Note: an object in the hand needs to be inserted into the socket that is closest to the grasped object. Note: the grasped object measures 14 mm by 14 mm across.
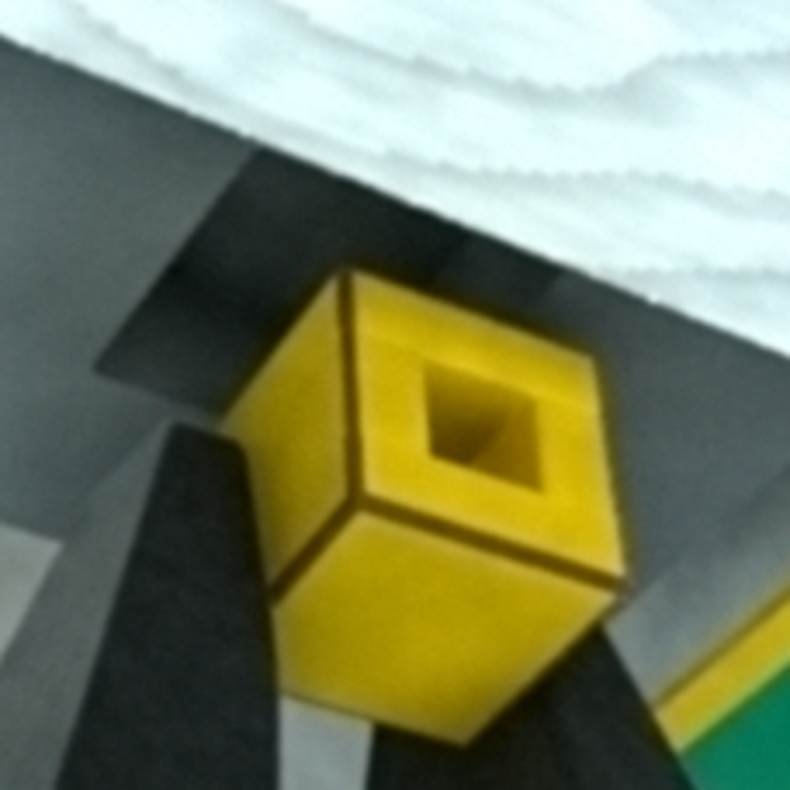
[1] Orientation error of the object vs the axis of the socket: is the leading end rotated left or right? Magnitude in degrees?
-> right, 1°

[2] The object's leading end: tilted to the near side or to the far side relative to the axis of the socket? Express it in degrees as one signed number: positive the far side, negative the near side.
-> 0

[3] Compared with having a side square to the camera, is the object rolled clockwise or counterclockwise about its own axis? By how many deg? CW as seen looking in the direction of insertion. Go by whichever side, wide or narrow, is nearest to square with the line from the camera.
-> clockwise, 33°

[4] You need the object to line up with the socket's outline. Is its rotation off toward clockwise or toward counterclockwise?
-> It's off toward counterclockwise.

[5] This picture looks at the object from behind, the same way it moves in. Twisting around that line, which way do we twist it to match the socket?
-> Clockwise.

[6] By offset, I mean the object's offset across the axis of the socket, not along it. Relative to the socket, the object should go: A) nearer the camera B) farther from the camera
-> A

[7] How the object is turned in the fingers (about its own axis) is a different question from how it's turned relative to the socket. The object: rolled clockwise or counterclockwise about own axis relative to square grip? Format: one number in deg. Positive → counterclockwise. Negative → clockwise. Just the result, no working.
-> 2

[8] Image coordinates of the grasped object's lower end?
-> [398, 397]

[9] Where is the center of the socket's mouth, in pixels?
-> [323, 321]

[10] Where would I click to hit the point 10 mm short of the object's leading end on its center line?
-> [409, 563]

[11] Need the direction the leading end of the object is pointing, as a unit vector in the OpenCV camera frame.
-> [-0.02, -0.75, 0.66]

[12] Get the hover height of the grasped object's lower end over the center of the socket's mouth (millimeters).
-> 3.8 mm

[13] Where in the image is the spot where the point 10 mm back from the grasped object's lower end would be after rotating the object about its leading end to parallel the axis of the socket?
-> [414, 563]

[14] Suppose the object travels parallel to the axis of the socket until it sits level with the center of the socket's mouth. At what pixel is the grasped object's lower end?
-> [392, 339]
